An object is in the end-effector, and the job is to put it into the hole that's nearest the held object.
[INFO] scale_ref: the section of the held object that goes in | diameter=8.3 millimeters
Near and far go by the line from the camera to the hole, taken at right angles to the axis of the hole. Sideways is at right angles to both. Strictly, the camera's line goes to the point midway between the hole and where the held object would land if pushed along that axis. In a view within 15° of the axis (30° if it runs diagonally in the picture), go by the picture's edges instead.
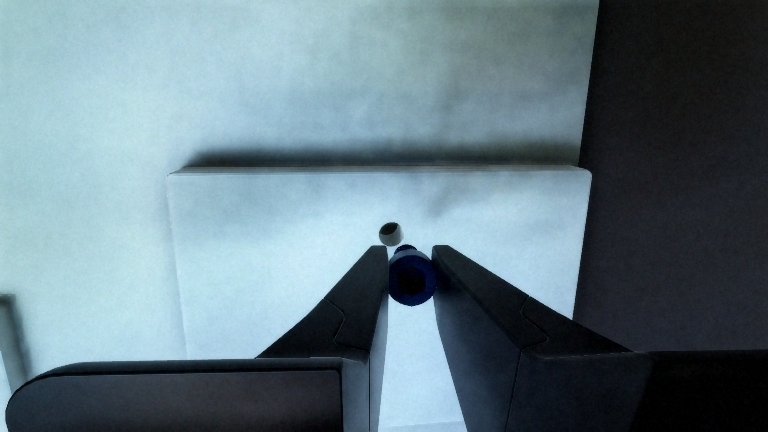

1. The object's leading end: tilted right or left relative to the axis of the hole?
Right
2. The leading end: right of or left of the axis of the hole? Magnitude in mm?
1.0 mm right
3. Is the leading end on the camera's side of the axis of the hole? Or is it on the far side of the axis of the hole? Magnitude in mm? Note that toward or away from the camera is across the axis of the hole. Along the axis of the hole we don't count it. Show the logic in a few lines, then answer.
Leading end at (406, 257), hole at (391, 234)
Gap along the axis ≈ 20.7 mm
Pushed straight in, it lands at (396, 237)
Its miss has a component of 4.5 px away from the camera
Scale that way ≈ 2.62 px/mm
Offset = 4.5 / 2.62 = 1.7 mm
Answer: 1.7 mm to the far side
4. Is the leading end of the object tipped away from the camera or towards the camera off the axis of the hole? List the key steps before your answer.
Leading end at (406, 257)
20 mm back along its center line: (409, 272)
If it were straight, that would be at (419, 283)
The difference has a component of 12.9 px towards the camera
At about 3.44 px/mm, that's 12.9 / 3.44 = 3.8 mm
Its tail end leans asin(3.8 / 20) = 11° that way, so its leading end points away from the camera
Answer: Away
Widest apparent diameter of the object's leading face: 27 px
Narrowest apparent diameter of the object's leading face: 26 px
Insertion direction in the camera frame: [-0.13, -0.25, 0.96]
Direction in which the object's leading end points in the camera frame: [0.01, -0.11, 0.99]
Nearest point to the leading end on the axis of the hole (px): (401, 253)
